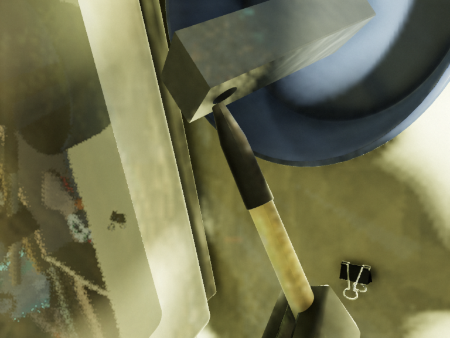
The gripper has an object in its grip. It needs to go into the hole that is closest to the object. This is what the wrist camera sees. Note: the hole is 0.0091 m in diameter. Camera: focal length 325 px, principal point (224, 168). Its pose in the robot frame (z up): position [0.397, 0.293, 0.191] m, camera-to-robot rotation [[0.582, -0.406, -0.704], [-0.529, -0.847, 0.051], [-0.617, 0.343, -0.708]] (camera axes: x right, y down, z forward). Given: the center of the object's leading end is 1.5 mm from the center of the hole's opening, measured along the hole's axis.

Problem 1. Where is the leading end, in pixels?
(217, 105)
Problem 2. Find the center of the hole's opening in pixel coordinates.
(224, 95)
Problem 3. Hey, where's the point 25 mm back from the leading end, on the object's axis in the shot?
(248, 178)
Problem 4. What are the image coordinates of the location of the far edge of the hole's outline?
(226, 98)
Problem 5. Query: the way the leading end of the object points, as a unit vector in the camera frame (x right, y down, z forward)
[-0.39, -0.92, 0.07]
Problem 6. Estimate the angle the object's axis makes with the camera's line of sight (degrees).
75°
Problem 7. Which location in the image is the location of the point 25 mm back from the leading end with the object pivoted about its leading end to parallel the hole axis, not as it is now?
(259, 172)
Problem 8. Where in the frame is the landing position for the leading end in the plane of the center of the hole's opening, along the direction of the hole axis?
(215, 101)
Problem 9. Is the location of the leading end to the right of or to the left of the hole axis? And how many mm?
left, 4 mm
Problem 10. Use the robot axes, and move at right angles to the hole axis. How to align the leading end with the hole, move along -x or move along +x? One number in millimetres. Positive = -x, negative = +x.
-2
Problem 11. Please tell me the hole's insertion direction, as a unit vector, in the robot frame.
[0.00, 1.00, 0.00]
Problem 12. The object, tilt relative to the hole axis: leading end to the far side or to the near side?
far side
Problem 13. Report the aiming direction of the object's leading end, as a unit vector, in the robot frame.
[0.10, 0.99, -0.12]
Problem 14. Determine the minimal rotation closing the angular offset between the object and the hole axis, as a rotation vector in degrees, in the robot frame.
[7, 0, 6]
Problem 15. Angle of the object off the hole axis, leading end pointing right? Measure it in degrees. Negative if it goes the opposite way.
+9
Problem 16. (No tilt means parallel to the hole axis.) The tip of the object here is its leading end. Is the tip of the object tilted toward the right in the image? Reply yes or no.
yes
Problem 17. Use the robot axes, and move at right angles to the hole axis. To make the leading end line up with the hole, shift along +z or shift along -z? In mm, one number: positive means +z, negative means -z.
-3
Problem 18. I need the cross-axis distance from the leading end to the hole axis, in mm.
4 mm
